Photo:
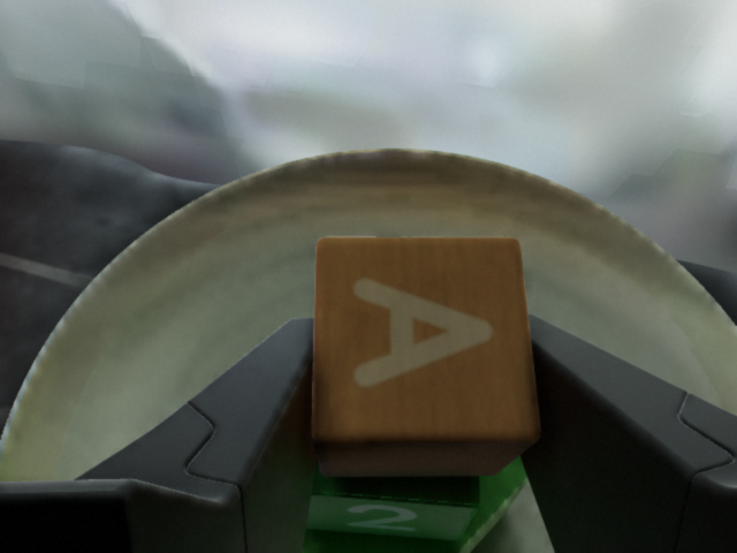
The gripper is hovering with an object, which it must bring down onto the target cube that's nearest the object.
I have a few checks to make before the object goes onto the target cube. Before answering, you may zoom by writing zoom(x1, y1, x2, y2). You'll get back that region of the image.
zoom(230, 113, 670, 553)
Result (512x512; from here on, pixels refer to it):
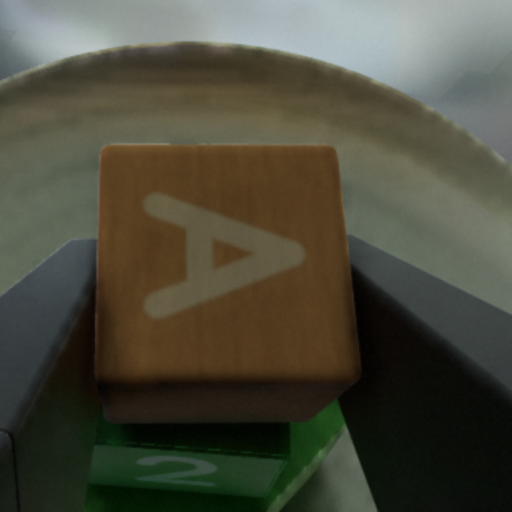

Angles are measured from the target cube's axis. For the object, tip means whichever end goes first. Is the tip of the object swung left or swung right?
It's swung left.

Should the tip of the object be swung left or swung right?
It should be swung right.

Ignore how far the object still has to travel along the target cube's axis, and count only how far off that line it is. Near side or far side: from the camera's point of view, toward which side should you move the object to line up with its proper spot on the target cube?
Near side

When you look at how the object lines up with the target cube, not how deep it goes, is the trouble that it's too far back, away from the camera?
Yes

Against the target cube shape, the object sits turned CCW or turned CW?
CCW

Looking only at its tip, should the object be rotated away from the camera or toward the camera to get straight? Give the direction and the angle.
Toward the camera, 6°

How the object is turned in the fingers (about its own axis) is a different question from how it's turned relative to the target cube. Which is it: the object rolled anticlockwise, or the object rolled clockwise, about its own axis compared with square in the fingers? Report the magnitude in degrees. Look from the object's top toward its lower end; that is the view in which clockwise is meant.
clockwise, 1°

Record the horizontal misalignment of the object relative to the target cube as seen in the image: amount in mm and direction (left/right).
2.5 mm right

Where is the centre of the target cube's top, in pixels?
[185, 344]

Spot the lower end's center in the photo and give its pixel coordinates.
[205, 321]

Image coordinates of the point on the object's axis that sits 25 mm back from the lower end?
[221, 265]

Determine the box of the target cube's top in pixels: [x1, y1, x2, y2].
[66, 243, 291, 461]

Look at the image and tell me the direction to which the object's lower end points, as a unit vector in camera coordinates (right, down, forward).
[-0.03, 0.41, 0.91]

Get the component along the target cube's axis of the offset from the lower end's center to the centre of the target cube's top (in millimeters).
2.7 mm

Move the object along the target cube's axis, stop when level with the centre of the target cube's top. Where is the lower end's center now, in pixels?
[204, 328]

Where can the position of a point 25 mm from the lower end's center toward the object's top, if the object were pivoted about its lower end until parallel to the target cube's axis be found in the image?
[216, 244]
